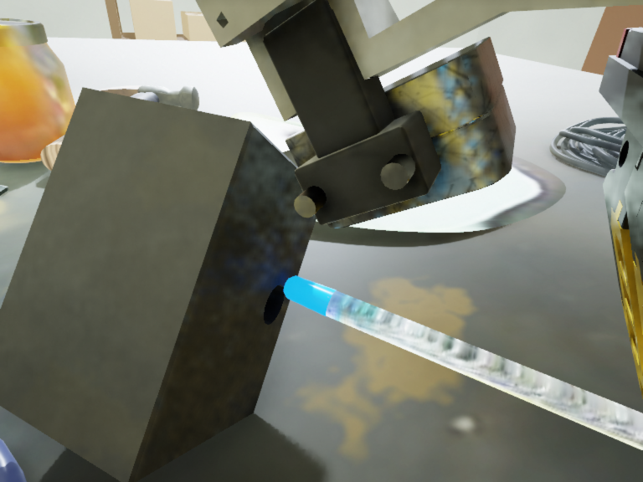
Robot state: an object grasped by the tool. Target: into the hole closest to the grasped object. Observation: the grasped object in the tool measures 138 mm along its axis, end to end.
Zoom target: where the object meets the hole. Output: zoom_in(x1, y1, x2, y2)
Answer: zoom_in(240, 230, 380, 370)
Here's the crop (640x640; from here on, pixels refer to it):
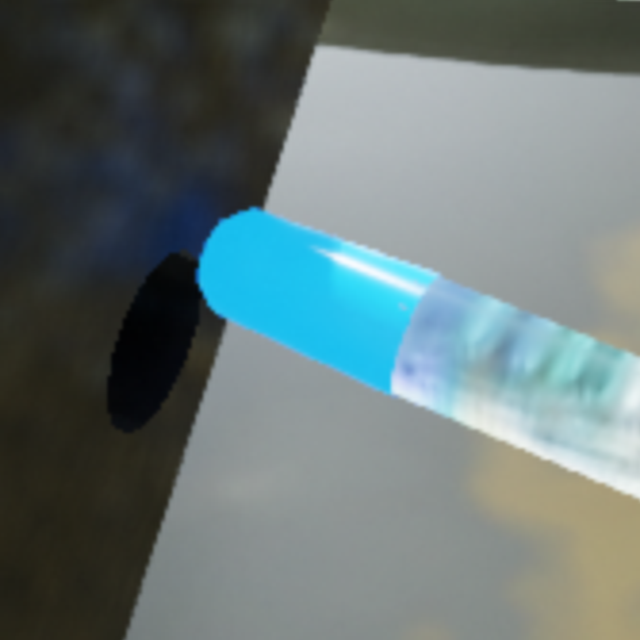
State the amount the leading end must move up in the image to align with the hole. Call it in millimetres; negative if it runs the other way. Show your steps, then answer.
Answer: Leading end at x=215, y=252, hole at x=155, y=342
Gap along the axis ≈ 2.2 mm
Pushed straight in, it lands at x=186, y=242
Its miss has a component of 104.2 px up in the image
Scale that way ≈ 14.97 px/mm
Offset = 104.2 / 14.97 = 7.0 mm
Answer: -7.0
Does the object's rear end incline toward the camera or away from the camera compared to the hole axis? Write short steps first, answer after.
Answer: If it were straight, the object would be seen about 69° from end-on
It's seen about 71° from end-on
Its rear end leans 71 - 69 = 2° away from the camera, so its leading end points toward the camera
Answer: Away
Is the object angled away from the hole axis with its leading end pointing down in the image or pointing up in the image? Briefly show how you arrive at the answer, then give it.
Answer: Leading end at x=215, y=252
20 mm back along its center line: x=488, y=365
If it were straight, that would be at x=491, y=348
The difference has a component of 16.2 px down in the image
At about 15.77 px/mm, that's 16.2 / 15.77 = 1.0 mm
Its rear end leans asin(1.0 / 20) = 3° that way, so its leading end points up in the image
Answer: Up
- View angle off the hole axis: 68°
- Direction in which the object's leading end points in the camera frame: [-0.90, -0.33, 0.28]
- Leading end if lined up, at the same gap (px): x=184, y=352
